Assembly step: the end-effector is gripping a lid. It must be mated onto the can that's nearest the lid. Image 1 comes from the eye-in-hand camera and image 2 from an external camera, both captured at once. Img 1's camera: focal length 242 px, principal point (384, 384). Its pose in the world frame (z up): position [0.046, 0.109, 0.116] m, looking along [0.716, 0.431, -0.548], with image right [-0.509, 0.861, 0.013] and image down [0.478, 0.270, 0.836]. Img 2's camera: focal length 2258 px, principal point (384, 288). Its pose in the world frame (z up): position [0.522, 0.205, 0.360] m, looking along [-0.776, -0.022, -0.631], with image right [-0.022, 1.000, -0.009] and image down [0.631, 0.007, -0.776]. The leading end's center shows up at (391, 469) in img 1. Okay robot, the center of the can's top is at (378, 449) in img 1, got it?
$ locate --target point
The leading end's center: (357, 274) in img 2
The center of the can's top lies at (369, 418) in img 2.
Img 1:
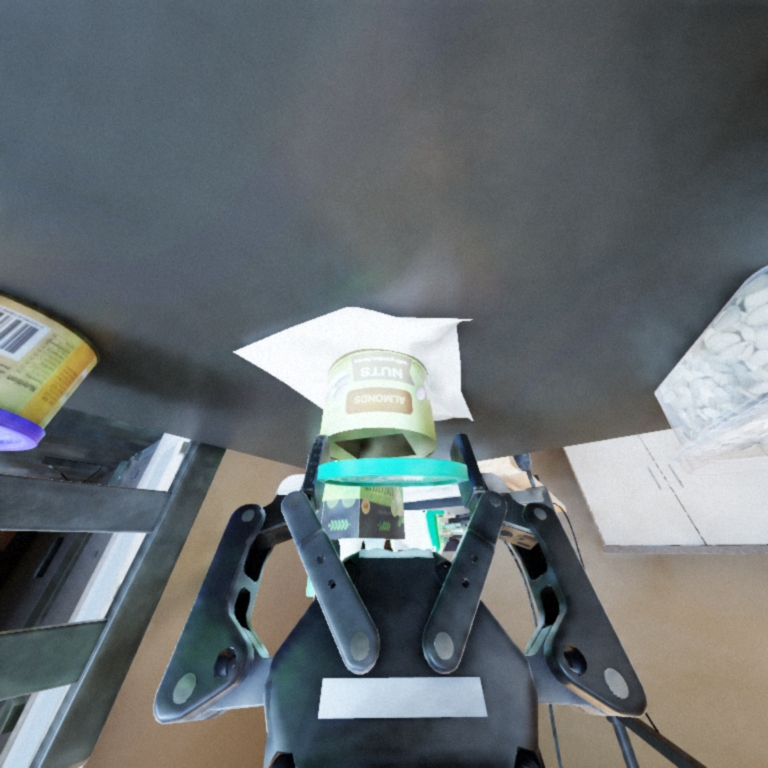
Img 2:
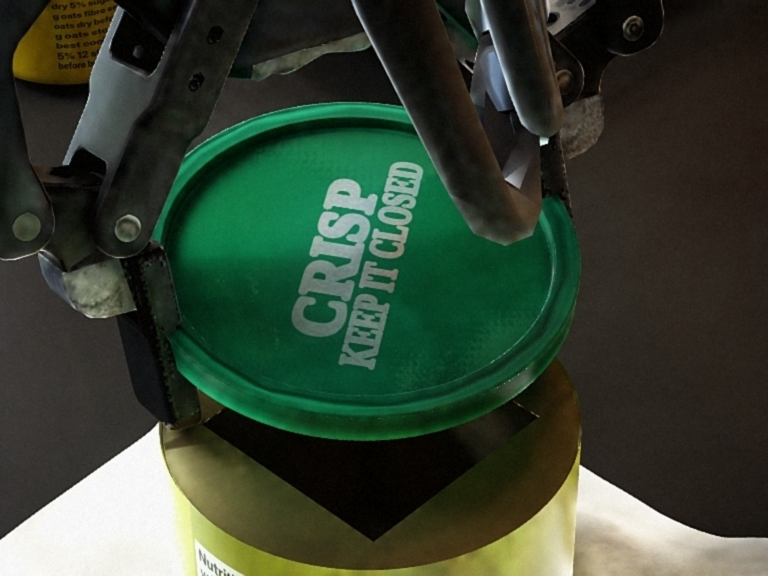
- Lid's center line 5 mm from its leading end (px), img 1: (391, 478)
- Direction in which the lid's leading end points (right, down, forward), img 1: [0.00, -0.90, 0.44]
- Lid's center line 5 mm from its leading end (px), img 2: (358, 256)
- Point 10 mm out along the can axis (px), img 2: (369, 380)
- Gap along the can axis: 19.2 mm
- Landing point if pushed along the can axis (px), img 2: (358, 347)
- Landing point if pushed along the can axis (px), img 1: (390, 438)
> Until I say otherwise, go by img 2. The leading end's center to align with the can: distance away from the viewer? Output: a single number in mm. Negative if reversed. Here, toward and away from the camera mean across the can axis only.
-21.5
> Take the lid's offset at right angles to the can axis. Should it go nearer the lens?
Yes
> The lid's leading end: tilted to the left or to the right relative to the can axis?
Left
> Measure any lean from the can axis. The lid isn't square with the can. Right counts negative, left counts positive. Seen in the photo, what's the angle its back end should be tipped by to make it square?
3°
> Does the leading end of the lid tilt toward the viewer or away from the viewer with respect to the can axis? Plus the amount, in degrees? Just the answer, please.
Away, 7°
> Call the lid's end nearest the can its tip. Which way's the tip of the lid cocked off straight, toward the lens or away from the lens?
Away
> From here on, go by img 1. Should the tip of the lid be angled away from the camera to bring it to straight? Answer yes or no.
yes
